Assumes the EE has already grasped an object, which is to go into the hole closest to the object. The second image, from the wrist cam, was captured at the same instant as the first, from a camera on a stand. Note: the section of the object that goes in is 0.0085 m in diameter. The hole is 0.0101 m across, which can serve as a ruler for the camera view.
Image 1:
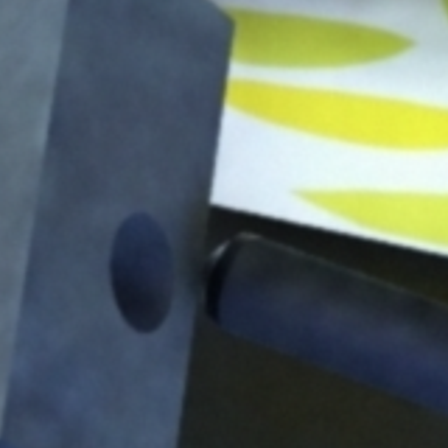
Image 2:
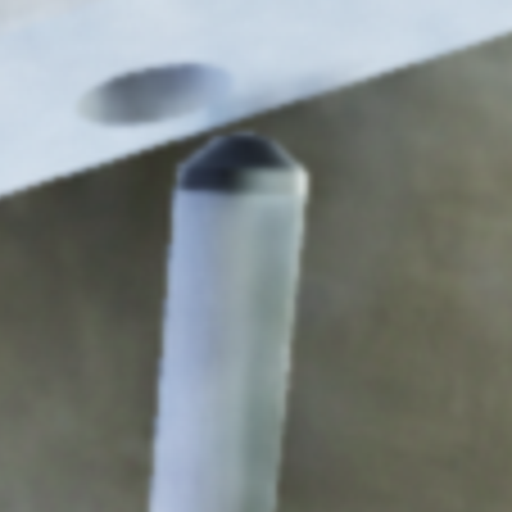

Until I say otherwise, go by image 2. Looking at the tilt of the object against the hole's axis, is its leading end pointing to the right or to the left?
right
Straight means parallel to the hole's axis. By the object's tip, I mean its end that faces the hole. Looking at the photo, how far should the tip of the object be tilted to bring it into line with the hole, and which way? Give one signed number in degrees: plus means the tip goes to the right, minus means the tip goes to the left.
-12.2°
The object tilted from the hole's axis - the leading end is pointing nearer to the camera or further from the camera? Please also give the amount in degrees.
nearer, 19.3°
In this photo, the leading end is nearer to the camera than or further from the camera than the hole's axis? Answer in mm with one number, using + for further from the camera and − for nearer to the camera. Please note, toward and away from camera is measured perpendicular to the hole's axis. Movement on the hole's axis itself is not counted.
5.9
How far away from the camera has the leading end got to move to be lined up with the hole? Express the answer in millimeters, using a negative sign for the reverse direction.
-5.9
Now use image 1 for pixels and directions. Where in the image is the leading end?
(206, 270)
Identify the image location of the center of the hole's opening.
(142, 272)
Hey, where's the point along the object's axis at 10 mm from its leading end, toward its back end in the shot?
(309, 308)
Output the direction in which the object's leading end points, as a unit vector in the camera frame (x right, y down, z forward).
[-0.86, -0.32, 0.40]
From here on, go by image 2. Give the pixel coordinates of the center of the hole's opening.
(154, 95)
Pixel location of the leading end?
(245, 131)
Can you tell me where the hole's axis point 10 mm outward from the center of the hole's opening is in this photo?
(174, 251)
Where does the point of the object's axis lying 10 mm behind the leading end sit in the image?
(231, 288)
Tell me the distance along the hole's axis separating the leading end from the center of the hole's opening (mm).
1.4 mm
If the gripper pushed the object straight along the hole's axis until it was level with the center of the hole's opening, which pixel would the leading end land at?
(242, 110)
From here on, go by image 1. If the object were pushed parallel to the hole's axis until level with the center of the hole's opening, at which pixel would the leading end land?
(192, 271)
